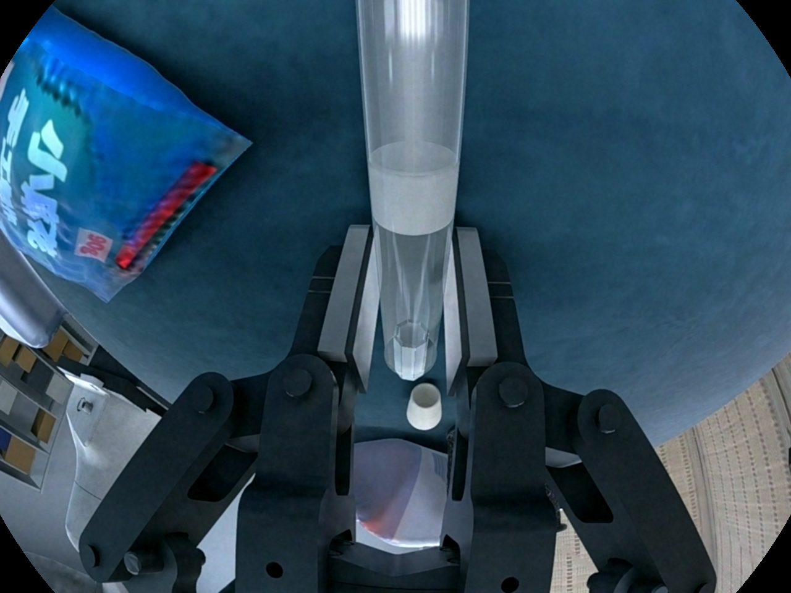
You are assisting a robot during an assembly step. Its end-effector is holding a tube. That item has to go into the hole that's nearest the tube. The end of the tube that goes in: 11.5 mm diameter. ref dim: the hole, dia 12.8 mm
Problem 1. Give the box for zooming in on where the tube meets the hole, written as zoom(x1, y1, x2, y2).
zoom(340, 290, 510, 460)
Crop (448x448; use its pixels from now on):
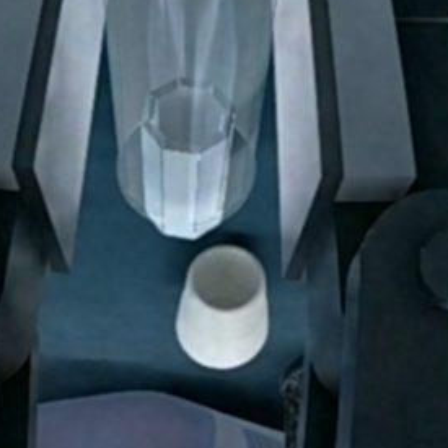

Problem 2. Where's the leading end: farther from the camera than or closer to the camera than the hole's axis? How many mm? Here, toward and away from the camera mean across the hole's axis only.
Closer, 1.8 mm

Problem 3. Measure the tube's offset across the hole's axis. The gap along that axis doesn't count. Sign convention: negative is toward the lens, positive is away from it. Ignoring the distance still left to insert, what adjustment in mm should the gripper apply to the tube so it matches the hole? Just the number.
1.8

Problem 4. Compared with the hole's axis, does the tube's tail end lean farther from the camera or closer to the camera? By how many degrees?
Closer, 1 deg

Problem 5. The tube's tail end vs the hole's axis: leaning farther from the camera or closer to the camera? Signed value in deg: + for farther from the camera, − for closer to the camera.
-1

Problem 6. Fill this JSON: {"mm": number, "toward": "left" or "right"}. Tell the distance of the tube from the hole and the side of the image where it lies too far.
{"mm": 7.2, "toward": "left"}

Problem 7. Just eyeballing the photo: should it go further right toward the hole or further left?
It should go further right.

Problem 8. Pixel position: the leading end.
(185,203)

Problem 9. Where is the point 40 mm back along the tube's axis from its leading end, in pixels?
(189,37)

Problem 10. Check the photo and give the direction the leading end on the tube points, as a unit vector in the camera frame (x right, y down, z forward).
[0.03, 0.66, 0.75]

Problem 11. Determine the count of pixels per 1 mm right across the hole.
5.3

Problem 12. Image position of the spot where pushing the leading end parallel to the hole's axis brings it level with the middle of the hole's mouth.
(187,285)

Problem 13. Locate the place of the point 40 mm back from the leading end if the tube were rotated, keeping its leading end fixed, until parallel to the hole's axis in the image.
(180,33)

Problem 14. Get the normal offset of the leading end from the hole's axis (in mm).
7.4 mm
